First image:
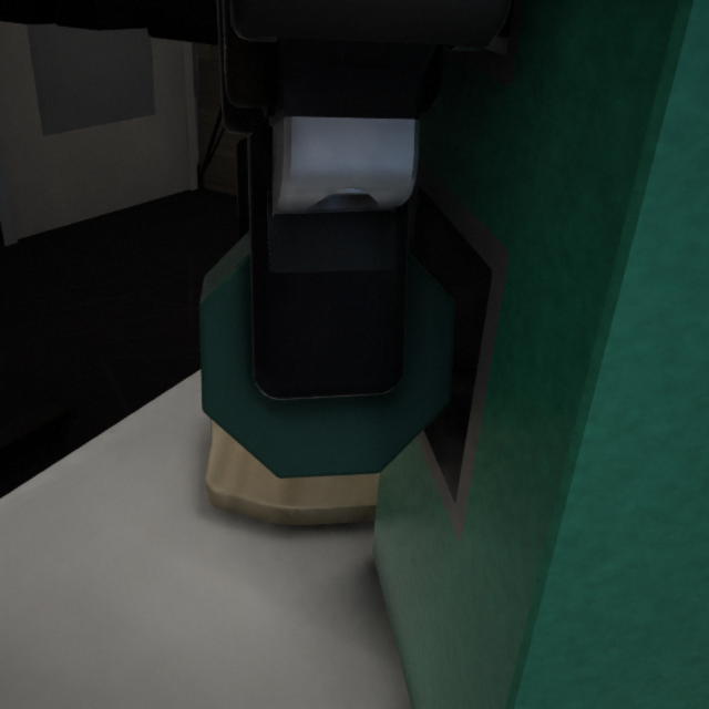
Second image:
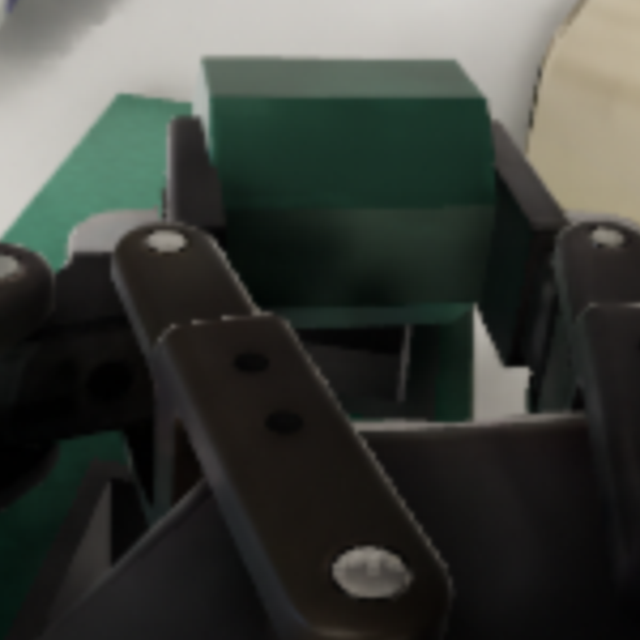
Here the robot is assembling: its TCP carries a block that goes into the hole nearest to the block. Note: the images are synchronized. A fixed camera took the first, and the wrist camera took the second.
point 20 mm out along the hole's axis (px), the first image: (320, 336)
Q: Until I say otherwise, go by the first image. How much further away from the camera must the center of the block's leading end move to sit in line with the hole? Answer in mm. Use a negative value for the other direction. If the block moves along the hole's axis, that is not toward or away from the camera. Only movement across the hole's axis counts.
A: -6.5
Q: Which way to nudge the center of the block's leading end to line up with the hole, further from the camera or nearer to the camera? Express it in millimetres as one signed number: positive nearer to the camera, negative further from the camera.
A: 6.5
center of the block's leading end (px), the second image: (320, 300)
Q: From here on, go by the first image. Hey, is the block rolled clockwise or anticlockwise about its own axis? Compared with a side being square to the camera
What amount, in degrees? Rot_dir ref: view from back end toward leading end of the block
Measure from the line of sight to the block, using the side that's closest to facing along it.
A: clockwise, 10 deg
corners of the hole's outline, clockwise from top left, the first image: (418, 184), (492, 270), (455, 504), (399, 373)
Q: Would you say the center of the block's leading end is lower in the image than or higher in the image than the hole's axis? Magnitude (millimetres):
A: higher, 0.5 mm
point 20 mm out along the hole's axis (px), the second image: (290, 196)
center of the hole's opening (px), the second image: (279, 308)
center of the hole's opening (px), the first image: (435, 333)
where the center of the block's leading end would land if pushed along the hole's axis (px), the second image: (319, 306)
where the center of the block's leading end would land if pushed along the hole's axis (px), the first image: (425, 330)
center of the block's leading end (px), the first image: (419, 331)
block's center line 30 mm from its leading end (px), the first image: (251, 333)
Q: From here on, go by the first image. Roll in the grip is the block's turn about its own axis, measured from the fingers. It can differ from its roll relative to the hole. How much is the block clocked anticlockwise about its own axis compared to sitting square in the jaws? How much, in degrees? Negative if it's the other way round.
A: 2
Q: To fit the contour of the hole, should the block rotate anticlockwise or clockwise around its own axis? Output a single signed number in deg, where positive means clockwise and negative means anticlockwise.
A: 17
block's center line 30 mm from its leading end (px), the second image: (337, 128)
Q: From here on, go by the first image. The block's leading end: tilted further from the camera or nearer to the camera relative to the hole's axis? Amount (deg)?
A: further, 1 deg
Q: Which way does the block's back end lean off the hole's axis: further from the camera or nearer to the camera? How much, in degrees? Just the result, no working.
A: nearer, 1 deg
